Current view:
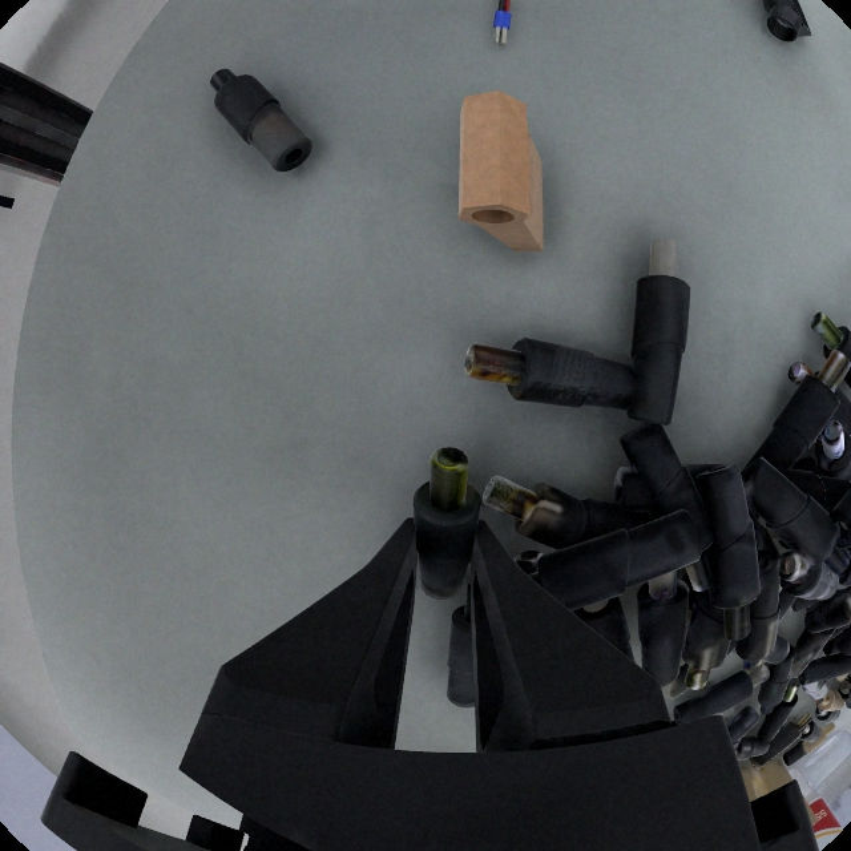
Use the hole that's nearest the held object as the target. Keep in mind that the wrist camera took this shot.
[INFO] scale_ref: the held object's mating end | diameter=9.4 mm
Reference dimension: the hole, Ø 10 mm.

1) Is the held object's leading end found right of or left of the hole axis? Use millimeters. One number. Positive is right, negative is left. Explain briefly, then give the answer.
Leading end at [449, 458], hole at [493, 216]
Gap along the axis ≈ 57.0 mm
Pushed straight in, it lands at [459, 216]
Its miss has a component of 34.1 px left
Scale that way ≈ 4.35 px/mm
Offset = 34.1 / 4.35 = 7.8 mm
=> -7.8
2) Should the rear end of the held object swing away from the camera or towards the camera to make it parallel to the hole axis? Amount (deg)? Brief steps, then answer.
If it were straight, the held object would be seen about 105° from end-on
It's seen about 132° from end-on
Its rear end leans 132 - 105 = 27° away from the camera, so its leading end points towards the camera
=> 27° towards
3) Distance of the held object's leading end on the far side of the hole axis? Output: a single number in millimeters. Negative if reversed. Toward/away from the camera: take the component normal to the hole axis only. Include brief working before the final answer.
Leading end at [449, 458], hole at [493, 216]
Gap along the axis ≈ 57.0 mm
Pushed straight in, it lands at [459, 216]
Its miss has a component of 0.7 px away from the camera
Scale that way ≈ 1.38 px/mm
Offset = 0.7 / 1.38 = 0.5 mm
=> 0.5
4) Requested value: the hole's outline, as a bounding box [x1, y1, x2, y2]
[471, 209, 514, 223]
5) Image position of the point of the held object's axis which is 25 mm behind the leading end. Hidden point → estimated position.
[445, 524]
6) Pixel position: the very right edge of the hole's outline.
[514, 218]
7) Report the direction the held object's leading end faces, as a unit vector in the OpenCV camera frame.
[0.00, -0.80, -0.60]
